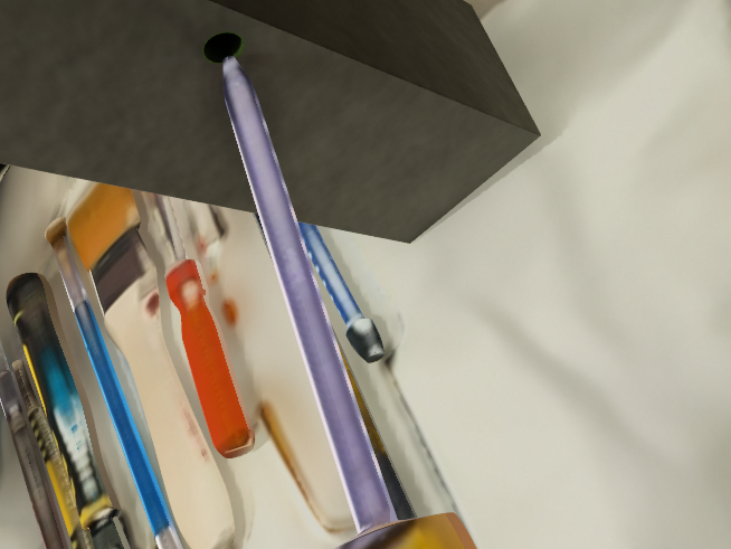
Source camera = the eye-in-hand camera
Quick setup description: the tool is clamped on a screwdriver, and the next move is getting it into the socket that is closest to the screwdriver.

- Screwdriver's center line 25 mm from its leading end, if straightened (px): (269, 177)
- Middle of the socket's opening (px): (223, 48)
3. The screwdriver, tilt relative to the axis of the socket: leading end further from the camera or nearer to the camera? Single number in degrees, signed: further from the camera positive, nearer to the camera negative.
-2
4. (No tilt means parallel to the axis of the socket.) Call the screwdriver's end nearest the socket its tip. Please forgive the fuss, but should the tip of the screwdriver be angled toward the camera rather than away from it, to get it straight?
No
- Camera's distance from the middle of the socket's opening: 14.2 cm
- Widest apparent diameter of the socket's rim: 40 px
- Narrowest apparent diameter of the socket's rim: 29 px
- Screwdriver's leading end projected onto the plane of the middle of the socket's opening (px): (227, 56)
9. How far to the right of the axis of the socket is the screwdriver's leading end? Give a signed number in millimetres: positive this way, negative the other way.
0
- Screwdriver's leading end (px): (229, 60)
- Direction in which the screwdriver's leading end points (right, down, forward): [-0.30, -0.87, 0.38]
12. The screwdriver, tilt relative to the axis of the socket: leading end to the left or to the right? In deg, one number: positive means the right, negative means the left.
1
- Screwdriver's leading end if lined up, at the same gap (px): (225, 52)
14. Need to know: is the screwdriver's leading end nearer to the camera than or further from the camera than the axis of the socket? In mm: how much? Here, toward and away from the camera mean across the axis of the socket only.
2 mm further
